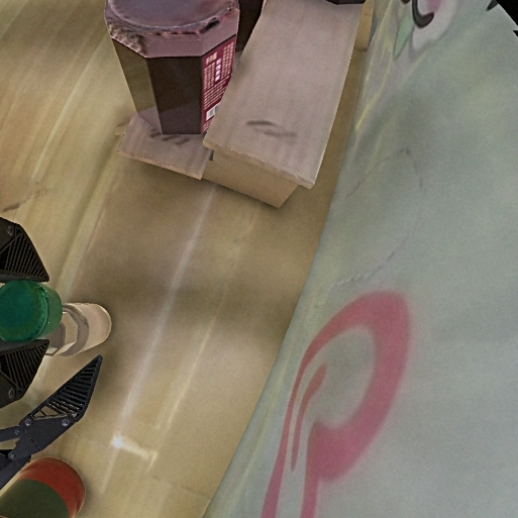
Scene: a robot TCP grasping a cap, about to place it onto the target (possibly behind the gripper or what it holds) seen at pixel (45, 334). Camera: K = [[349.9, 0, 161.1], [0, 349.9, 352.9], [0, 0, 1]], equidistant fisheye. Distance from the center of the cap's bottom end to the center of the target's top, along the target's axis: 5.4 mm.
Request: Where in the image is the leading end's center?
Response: (37, 310)
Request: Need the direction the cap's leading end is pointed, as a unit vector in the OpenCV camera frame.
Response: [0.10, -0.13, 0.99]
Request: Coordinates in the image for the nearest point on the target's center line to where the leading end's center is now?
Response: (41, 335)
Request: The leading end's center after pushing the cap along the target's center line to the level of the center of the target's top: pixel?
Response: (41, 310)
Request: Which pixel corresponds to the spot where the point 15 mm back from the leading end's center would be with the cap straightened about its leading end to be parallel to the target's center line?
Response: (26, 311)
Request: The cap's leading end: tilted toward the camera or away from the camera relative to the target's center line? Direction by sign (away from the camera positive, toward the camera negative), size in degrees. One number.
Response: 0
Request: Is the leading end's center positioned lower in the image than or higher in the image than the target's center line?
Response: Higher
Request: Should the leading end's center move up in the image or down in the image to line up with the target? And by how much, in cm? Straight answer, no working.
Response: 1.48 cm down
